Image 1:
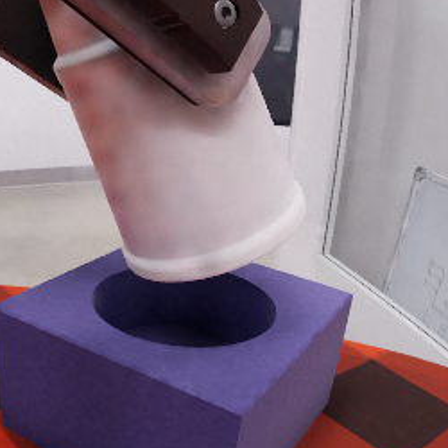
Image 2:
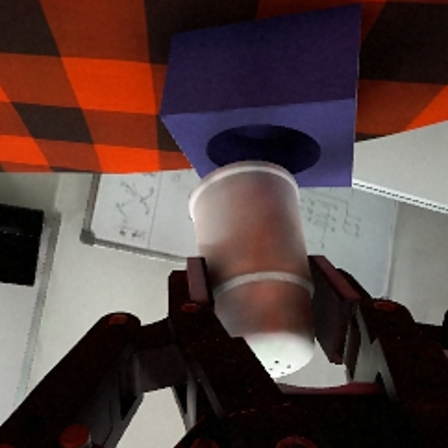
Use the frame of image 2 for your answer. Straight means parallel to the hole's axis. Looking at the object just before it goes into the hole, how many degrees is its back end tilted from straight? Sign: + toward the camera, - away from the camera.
+22°
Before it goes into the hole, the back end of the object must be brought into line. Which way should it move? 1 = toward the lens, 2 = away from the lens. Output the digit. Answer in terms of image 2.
2
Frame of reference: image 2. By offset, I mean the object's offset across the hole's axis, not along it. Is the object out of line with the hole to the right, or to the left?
left
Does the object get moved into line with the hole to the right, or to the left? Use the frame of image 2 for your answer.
right
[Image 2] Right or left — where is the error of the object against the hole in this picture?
Left
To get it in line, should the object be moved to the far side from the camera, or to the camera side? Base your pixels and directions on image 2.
To the camera side, 3 mm.
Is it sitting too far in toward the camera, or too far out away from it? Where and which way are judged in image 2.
Too far out away from it
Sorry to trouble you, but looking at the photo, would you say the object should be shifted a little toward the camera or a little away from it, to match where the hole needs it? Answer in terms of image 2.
toward
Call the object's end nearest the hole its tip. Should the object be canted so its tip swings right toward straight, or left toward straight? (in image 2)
Right
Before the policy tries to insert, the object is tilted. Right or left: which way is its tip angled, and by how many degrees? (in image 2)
Left, 12 degrees
